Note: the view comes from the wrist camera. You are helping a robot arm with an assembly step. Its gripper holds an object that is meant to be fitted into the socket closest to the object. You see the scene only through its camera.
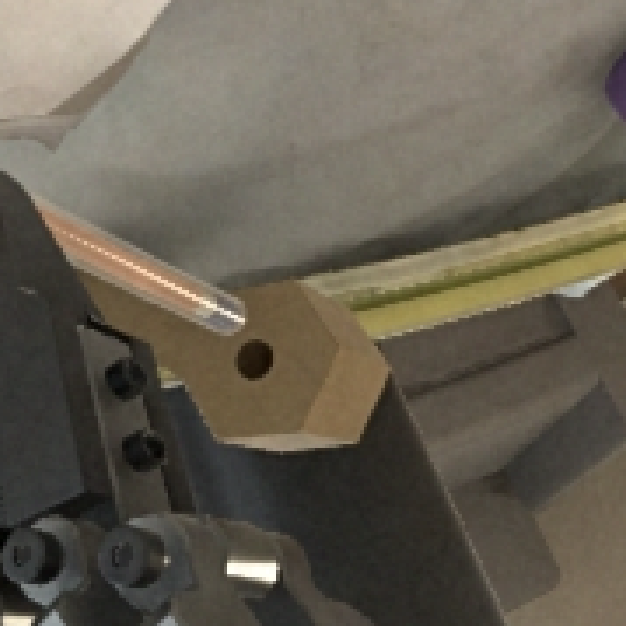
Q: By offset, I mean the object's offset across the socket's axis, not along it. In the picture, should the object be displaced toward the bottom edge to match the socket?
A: Yes

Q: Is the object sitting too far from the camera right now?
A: No

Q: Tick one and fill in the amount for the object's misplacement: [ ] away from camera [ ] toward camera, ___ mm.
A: Toward camera, 9.5 mm

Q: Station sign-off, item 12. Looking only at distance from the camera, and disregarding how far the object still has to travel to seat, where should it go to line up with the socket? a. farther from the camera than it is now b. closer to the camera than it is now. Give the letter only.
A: a

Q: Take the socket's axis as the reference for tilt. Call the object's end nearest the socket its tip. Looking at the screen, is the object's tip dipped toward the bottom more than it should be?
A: Yes

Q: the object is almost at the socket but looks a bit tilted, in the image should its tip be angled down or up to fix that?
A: its tip should be angled up.

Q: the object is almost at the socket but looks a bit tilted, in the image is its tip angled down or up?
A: its tip is angled down.

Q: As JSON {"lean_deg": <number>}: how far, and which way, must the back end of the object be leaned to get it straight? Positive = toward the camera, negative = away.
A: {"lean_deg": 8.4}

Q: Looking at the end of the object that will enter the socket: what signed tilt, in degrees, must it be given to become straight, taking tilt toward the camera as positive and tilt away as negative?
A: -8.4°

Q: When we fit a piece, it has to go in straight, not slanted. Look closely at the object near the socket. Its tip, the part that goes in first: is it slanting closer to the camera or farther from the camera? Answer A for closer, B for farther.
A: A
